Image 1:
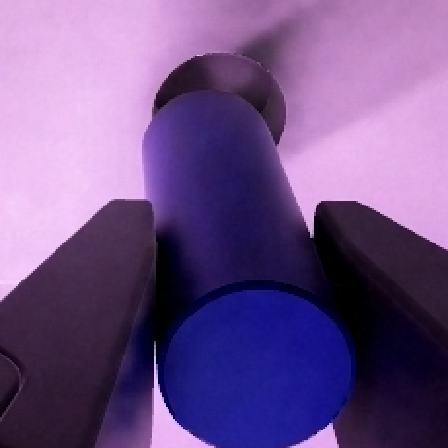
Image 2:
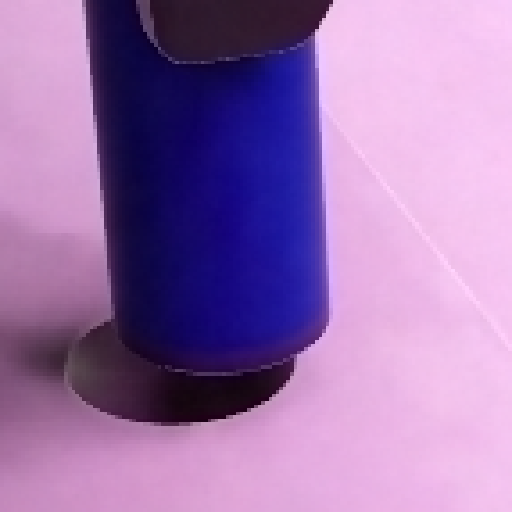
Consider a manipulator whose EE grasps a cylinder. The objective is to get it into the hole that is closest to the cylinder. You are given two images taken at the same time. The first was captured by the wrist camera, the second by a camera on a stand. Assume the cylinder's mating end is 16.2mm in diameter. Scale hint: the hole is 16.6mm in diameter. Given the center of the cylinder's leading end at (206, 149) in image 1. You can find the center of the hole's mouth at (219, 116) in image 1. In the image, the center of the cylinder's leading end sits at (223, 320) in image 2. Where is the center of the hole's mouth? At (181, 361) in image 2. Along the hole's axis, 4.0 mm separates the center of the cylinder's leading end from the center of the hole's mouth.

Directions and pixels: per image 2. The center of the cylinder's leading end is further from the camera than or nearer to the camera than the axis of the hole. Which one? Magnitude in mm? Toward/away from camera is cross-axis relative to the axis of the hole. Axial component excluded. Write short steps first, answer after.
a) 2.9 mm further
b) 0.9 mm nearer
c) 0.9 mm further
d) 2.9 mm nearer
Image 2: leading end at (223, 320), hole at (181, 361)
Image 1: leading end at (206, 149), hole at (219, 116)
Let g be the gap along the axis, d the offset away from image 2's camera, and s the offset to the right in image 2
s ≈ 3.3 mm
In image 2 it looks 2.9 mm out along the axis: 0.84 g + 0.54 d = 2.9
In image 1 it looks -2.5 mm across the axis (right is positive): 0.86 d - 0.52 s = -2.5
Solving: g = 4.0 mm, d = -0.9 mm
Answer: b

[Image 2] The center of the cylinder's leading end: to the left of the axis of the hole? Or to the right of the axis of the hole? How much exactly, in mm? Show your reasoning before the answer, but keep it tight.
Leading end at (223, 320), hole at (181, 361)
Gap along the axis ≈ 4.0 mm
Pushed straight in, it lands at (225, 365)
Its miss has a component of 44.3 px to the right
Scale that way ≈ 13.49 px/mm
Offset = 44.3 / 13.49 = 3.3 mm
Answer: right, 3.3 mm

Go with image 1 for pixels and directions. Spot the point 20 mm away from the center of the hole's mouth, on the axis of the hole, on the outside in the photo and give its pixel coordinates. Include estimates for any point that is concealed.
(234, 180)

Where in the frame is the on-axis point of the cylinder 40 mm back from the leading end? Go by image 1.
(239, 317)

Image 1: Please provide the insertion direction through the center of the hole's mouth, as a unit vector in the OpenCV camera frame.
[-0.01, -0.28, 0.96]

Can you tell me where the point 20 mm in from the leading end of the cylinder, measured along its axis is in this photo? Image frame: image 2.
(208, 85)

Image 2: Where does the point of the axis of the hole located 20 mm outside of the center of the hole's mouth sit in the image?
(166, 130)

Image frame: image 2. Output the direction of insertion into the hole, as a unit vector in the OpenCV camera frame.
[-0.08, 0.83, 0.55]

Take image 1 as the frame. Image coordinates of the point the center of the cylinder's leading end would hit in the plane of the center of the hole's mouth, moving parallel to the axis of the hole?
(204, 137)

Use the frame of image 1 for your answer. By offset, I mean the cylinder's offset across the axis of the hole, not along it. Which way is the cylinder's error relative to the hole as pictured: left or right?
Left
